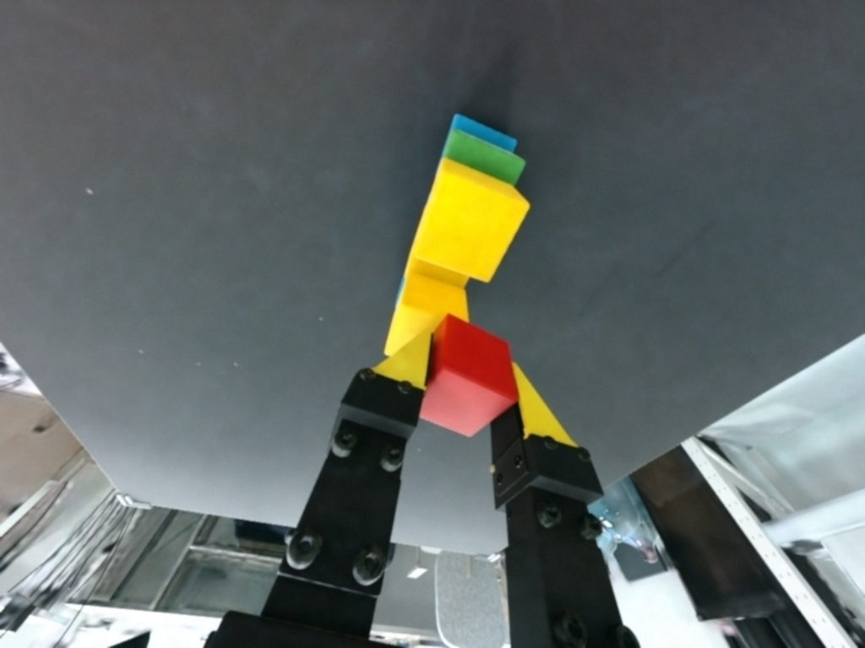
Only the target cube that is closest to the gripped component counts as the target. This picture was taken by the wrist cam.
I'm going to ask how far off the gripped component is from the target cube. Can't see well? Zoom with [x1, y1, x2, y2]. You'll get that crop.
[340, 200, 620, 480]
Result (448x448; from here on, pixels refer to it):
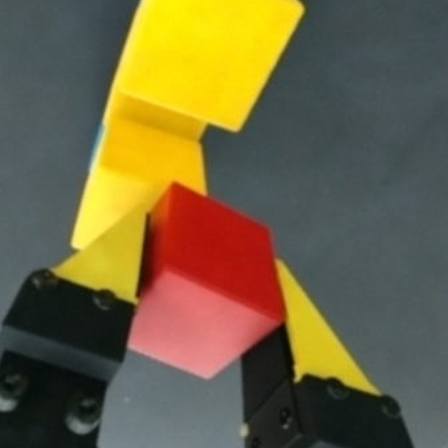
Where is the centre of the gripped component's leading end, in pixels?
[192, 238]
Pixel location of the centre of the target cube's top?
[136, 225]
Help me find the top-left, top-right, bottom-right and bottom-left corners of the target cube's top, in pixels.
[97, 165], [209, 199], [168, 274], [69, 248]
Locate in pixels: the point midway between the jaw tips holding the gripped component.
[192, 252]
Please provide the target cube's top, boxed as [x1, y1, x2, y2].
[69, 165, 209, 274]
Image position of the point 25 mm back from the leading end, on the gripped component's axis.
[190, 313]
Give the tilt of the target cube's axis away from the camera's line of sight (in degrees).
40 deg
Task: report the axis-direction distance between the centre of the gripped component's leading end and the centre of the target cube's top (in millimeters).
1.7 mm
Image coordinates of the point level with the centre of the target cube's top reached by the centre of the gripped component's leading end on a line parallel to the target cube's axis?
[192, 234]
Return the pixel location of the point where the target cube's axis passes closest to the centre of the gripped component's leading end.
[135, 228]
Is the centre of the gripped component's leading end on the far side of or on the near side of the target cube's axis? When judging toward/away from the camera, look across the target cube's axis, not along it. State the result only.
far side
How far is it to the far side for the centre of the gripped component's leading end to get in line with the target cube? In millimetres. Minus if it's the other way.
-3.3
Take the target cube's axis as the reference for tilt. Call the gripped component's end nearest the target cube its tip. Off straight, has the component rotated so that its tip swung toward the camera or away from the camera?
Toward the camera
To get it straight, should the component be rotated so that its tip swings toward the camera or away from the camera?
Away from the camera
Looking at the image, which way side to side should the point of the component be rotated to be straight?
Left
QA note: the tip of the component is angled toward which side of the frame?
Right
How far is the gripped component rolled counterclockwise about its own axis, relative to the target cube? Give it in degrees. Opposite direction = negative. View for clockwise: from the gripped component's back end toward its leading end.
-10
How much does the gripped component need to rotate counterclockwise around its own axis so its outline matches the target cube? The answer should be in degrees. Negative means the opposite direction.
10
